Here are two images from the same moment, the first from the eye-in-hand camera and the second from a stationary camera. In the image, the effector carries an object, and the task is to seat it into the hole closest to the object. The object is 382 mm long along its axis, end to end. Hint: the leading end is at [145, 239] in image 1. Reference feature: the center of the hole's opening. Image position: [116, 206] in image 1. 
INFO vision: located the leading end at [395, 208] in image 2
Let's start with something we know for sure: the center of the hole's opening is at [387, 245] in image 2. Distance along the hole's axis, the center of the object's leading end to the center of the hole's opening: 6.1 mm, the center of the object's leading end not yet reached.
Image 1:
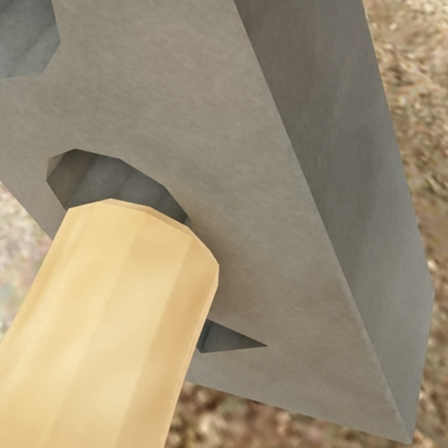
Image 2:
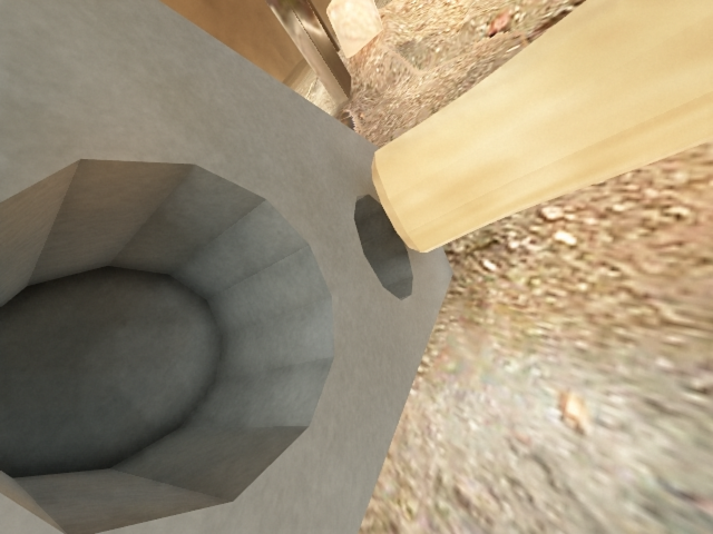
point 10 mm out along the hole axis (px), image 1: [95, 244]
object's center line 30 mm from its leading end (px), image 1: [82, 389]
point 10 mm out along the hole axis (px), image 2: [417, 232]
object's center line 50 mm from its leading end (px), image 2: [604, 94]
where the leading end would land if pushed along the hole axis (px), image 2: [378, 216]
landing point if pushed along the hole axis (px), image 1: [157, 215]
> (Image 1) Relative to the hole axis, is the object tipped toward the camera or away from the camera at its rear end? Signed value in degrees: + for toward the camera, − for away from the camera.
-2
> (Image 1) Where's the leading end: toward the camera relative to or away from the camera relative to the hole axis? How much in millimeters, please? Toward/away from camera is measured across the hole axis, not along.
toward, 5 mm
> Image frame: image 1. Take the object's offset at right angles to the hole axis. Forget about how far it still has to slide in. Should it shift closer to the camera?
No
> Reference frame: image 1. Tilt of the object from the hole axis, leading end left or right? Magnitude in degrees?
left, 4 degrees
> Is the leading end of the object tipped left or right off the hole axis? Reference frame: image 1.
left
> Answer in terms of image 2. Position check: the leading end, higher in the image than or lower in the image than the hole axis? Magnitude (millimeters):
higher, 9 mm
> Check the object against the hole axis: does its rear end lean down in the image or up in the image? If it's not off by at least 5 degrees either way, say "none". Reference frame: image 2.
none
